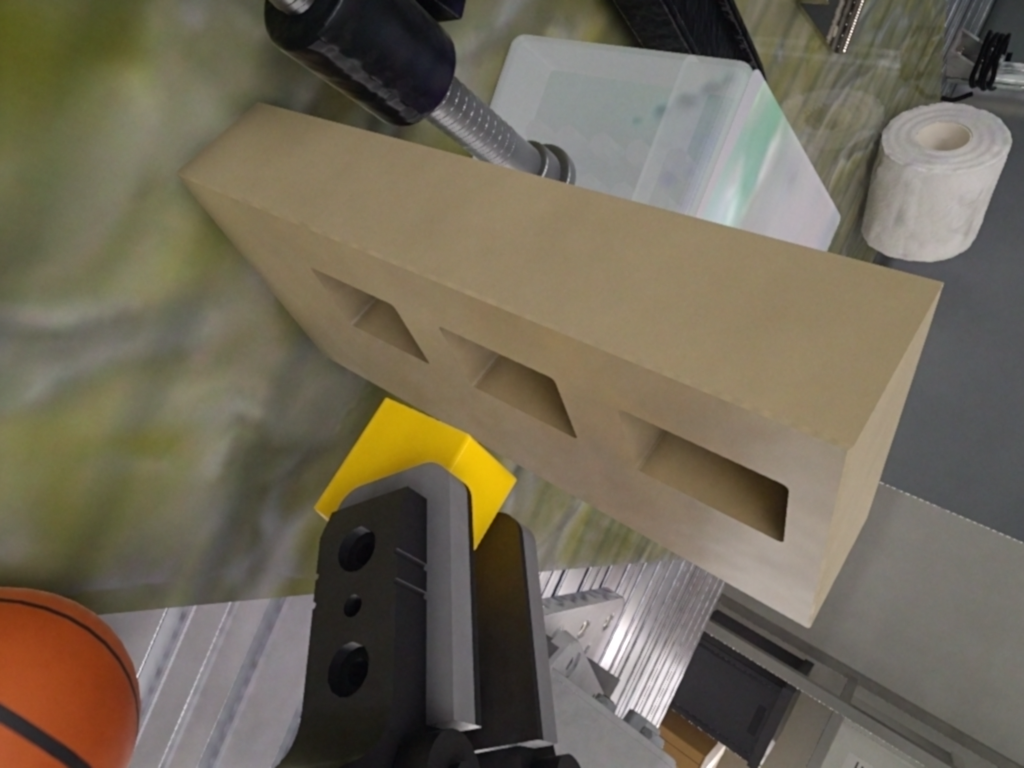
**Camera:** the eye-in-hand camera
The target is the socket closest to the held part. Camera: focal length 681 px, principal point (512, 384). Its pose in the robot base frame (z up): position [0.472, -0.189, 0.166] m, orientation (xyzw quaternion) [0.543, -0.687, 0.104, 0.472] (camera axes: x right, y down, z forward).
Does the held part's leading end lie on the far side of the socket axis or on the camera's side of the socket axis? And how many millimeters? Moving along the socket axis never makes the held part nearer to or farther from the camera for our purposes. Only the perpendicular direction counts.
Camera's side, 1 mm

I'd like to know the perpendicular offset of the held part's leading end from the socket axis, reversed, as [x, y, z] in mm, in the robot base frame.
[-1.5, -0.8, 1.3]

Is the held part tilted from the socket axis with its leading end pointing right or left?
Left

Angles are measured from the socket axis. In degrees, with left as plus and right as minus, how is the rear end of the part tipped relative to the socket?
-5.6°

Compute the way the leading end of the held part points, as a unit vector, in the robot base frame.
[0.57, -0.82, -0.04]

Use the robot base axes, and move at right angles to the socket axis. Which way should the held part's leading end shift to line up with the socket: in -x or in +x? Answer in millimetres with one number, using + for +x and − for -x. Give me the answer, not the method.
-1

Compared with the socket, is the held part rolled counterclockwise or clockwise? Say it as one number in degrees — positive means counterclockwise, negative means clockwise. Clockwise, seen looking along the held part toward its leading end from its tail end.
10.1

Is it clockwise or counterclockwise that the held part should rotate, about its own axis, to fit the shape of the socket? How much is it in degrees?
Clockwise, 10.1 degrees

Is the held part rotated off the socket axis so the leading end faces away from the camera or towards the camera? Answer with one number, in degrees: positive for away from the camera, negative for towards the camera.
-4.1

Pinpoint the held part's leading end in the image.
(450, 437)

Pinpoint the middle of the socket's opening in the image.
(508, 382)

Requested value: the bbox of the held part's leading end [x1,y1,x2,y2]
[383, 396, 519, 479]

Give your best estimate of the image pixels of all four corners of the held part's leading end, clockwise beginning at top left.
(383, 396), (472, 436), (519, 479), (433, 438)

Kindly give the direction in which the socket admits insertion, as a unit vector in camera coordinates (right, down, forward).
[0.59, -0.74, 0.33]

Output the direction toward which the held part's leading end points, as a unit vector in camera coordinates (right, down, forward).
[0.52, -0.81, 0.26]

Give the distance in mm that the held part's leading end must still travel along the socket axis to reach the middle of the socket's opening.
16 mm

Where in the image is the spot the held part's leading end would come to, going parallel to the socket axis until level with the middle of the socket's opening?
(500, 375)
